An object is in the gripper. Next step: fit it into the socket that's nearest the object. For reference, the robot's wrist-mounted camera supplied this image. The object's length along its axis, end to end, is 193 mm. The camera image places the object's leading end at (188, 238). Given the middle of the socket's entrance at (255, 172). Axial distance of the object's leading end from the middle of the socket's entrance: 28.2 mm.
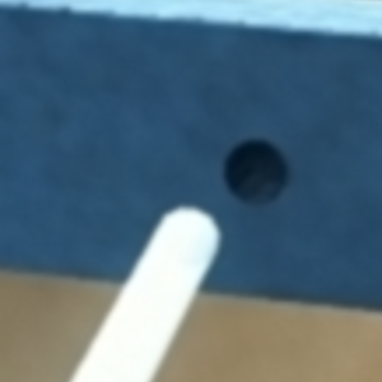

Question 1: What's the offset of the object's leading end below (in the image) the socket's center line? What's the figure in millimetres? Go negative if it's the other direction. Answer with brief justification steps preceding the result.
Leading end at (188, 238), socket at (255, 172)
Gap along the axis ≈ 28.2 mm
Pushed straight in, it lands at (256, 177)
Its miss has a component of 4.6 px toward the bottom of the picture
Scale that way ≈ 9.66 px/mm
Offset = 4.6 / 9.66 = 0.5 mm
Answer: 0.5
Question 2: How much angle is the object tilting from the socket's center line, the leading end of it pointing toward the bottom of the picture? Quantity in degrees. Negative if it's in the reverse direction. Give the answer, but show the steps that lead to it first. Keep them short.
Leading end at (188, 238)
30 mm back along its center line: (118, 368)
If it were straight, that would be at (100, 317)
The difference has a component of 51.0 px toward the bottom of the picture
At about 11.4 px/mm, that's 51.0 / 11.4 = 4.5 mm
Its rear end leans asin(4.5 / 30) = 9° that way, so its leading end points toward the top of the picture
Answer: -9
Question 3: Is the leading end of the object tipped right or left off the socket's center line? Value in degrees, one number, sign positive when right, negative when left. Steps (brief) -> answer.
Leading end at (188, 238)
30 mm back along its center line: (118, 368)
If it were straight, that would be at (100, 317)
The difference has a component of 18.5 px right
At about 11.37 px/mm, that's 18.5 / 11.37 = 1.6 mm
Its rear end leans asin(1.6 / 30) = 3° that way, so its leading end points left
Answer: -3
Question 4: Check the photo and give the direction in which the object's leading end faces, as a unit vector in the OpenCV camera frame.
[0.28, -0.51, 0.81]
